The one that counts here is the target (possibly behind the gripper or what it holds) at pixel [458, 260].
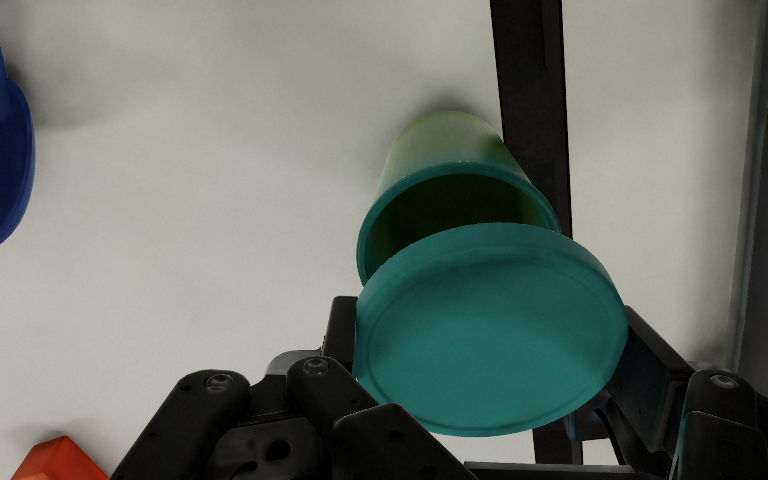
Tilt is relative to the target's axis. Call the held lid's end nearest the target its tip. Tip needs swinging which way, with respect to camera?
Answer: Away from the camera.
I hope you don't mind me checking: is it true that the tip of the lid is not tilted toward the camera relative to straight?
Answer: No
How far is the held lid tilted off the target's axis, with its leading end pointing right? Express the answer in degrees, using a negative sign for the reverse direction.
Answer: -1
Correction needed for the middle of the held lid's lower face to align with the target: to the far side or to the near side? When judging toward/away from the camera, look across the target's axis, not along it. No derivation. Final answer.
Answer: near side
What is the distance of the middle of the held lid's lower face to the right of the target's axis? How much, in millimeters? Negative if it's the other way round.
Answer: 3.9
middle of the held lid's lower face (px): [482, 329]
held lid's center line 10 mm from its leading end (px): [488, 357]
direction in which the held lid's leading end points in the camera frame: [0.00, -0.60, 0.80]
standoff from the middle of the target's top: 32.2 mm
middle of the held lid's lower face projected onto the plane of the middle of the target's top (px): [471, 265]
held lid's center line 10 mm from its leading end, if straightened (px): [486, 354]
